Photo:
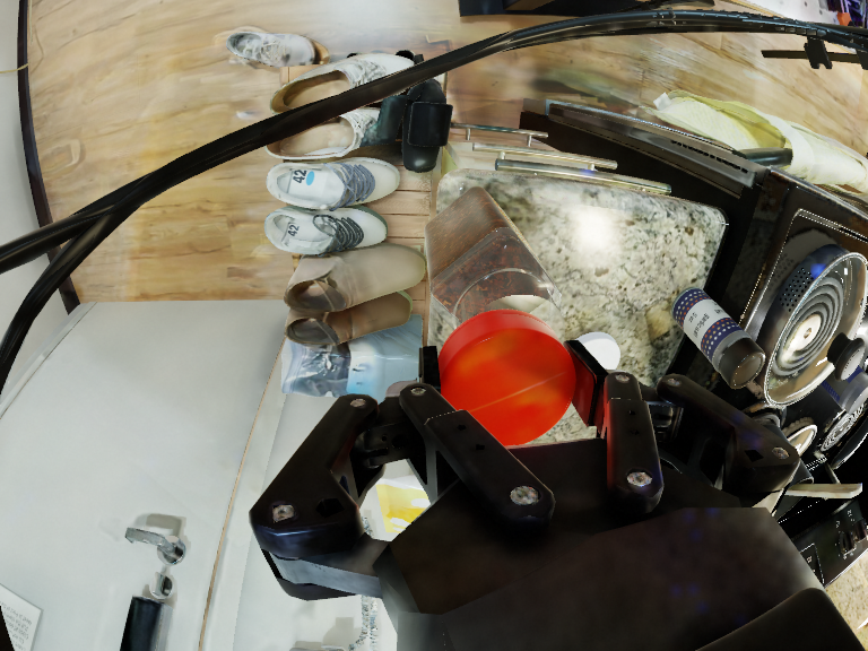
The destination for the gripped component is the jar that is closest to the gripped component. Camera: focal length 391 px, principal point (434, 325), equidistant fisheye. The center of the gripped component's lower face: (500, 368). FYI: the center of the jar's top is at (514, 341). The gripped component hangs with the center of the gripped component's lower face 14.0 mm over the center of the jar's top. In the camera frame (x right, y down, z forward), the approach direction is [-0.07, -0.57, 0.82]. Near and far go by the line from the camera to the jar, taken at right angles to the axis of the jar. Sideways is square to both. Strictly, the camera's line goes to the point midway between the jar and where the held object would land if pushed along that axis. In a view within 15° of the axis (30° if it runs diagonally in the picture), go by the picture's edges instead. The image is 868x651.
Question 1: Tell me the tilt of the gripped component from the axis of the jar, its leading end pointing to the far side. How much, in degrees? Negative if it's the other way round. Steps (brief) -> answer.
If it were straight, the gripped component would be seen about 43° from end-on
It's seen about 30° from end-on
Its back end leans 43 - 30 = 13° to the near side, so its leading end points to the far side
=> 13
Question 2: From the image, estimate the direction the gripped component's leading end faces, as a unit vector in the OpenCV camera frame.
[-0.03, -0.37, 0.93]
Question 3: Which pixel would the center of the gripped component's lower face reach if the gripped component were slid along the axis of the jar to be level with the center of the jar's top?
(494, 348)
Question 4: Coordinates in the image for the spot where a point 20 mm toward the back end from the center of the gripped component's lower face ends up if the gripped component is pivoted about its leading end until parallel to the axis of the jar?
(510, 401)
